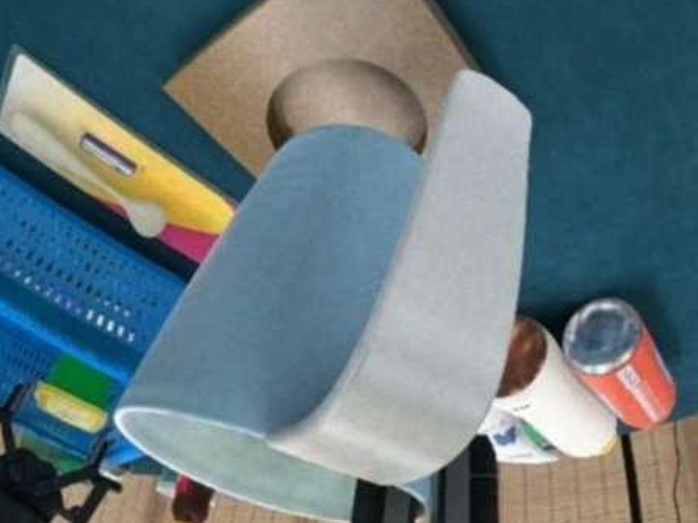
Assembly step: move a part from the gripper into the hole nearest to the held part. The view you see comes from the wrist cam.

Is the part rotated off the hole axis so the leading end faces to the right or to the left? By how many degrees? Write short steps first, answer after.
Leading end at [355, 194]
50 mm back along its center line: [318, 309]
If it were straight, that would be at [335, 312]
The difference has a component of 17.6 px to the left
At about 3.44 px/mm, that's 17.6 / 3.44 = 5.1 mm
Its rear end leans asin(5.1 / 50) = 6° that way, so its leading end points to the right
=> right, 6°

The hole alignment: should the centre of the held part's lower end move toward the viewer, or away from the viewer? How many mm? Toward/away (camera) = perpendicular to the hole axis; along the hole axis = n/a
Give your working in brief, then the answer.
Leading end at [355, 194], hole at [345, 130]
Gap along the axis ≈ 45.4 mm
Pushed straight in, it lands at [367, 122]
Its miss has a component of 12.4 px toward the viewer
Scale that way ≈ 1.89 px/mm
Offset = 12.4 / 1.89 = 6.6 mm
=> away, 6.6 mm
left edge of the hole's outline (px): [266, 115]
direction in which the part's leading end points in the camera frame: [0.16, -0.70, 0.70]
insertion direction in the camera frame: [0.06, -0.71, 0.70]
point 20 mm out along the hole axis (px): [338, 159]
